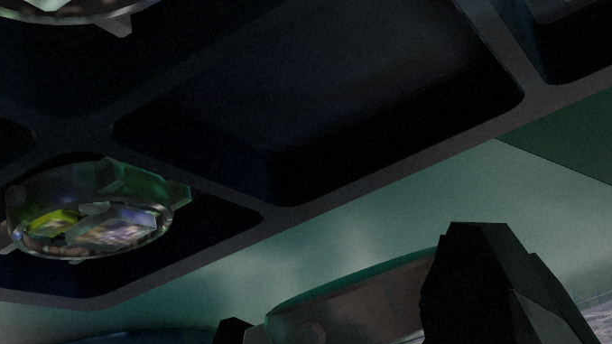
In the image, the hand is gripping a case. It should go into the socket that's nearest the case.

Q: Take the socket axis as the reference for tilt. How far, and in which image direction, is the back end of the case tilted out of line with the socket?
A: 5° to the right
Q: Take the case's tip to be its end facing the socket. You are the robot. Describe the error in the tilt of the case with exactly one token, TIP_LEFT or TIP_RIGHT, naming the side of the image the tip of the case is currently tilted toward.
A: TIP_LEFT
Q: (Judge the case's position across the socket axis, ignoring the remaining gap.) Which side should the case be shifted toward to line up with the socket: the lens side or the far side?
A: the far side
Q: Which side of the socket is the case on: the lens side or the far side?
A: the lens side
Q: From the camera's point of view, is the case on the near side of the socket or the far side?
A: The near side.
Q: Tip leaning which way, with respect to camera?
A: Toward the camera.
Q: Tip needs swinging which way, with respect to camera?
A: Away from the camera.
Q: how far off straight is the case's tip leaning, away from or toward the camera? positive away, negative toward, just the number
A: -19°
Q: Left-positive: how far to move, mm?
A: -3.4 mm
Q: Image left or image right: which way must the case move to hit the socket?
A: Image right
